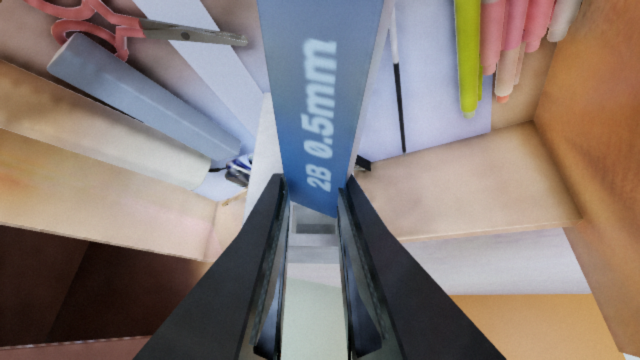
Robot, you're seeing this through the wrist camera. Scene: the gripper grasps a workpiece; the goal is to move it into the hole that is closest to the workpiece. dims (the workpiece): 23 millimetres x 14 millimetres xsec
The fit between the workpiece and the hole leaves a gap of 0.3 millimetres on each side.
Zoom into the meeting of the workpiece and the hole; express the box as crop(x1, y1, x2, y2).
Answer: crop(160, 0, 520, 360)
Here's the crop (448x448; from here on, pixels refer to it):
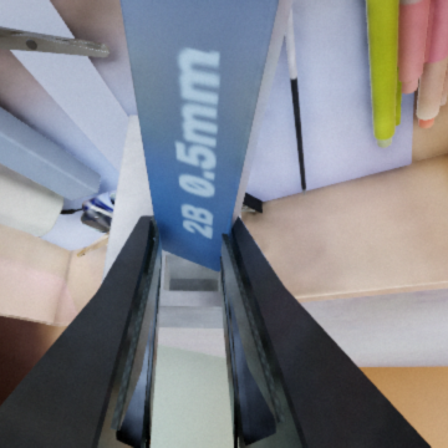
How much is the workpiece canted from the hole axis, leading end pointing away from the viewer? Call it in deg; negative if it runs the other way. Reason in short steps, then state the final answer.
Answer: If it were straight, the workpiece would be seen about 24° from end-on
It's seen about 30° from end-on
Its rear end leans 30 - 24 = 6° away from the viewer, so its leading end points toward the viewer
Final answer: -6
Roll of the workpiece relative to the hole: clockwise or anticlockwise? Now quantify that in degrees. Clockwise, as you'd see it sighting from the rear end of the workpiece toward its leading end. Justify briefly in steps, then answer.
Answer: Across its leading end, its midline runs from (167, 233) to (227, 256)
Matched to the hole, that would run from (163, 244) to (229, 245)
So it's rolled about 22° clockwise
Final answer: 22 degrees clockwise
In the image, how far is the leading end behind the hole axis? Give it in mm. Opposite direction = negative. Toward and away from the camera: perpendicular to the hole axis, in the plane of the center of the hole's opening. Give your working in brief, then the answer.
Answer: Leading end at (196, 244), hole at (195, 272)
Gap along the axis ≈ 14.6 mm
Pushed straight in, it lands at (195, 259)
Its miss has a component of 12.7 px away from the viewer
Scale that way ≈ 2.43 px/mm
Offset = 12.7 / 2.43 = 5.2 mm
Final answer: 5.2
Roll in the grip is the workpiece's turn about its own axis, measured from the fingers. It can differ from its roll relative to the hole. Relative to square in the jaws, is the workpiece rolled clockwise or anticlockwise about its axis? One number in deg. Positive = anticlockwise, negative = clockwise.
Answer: -24
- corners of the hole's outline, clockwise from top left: (165, 254), (225, 255), (226, 291), (163, 290)
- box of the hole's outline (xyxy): [163, 254, 226, 291]
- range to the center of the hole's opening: 11.9 cm
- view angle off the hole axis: 19 degrees
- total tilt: 6 degrees
